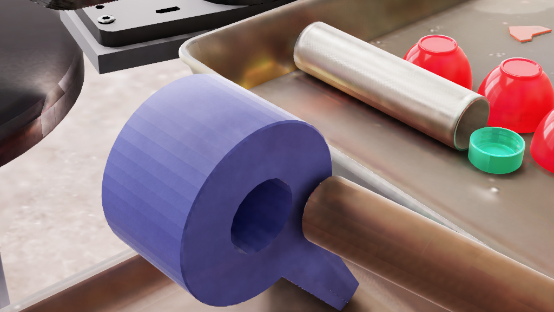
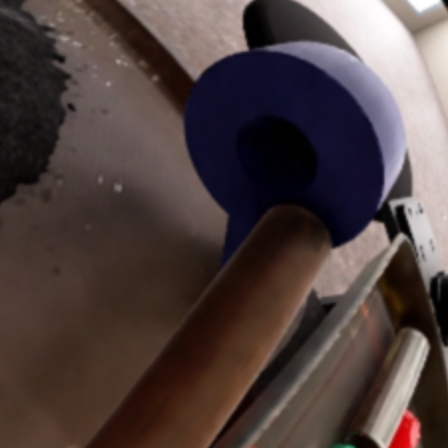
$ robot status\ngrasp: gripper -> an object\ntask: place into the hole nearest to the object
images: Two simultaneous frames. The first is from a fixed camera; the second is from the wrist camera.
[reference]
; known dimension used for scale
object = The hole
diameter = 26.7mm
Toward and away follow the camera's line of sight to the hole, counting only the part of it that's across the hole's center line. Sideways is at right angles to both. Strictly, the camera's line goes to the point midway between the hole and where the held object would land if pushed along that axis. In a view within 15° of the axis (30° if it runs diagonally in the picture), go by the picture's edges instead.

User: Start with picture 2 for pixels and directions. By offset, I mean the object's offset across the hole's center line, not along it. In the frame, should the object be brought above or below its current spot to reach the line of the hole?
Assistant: Above

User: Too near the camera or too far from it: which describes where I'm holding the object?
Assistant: Too far from it.

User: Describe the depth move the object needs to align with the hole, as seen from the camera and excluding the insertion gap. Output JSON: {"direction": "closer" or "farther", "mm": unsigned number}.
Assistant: {"direction": "closer", "mm": 13.0}

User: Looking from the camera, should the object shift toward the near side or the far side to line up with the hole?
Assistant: Near side

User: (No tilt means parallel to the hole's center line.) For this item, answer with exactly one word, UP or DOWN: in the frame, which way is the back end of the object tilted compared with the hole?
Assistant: DOWN

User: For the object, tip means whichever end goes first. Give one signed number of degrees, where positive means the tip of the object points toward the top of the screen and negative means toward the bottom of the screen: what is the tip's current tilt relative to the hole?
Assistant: 4.7

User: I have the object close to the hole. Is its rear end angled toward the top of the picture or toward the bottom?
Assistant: Bottom
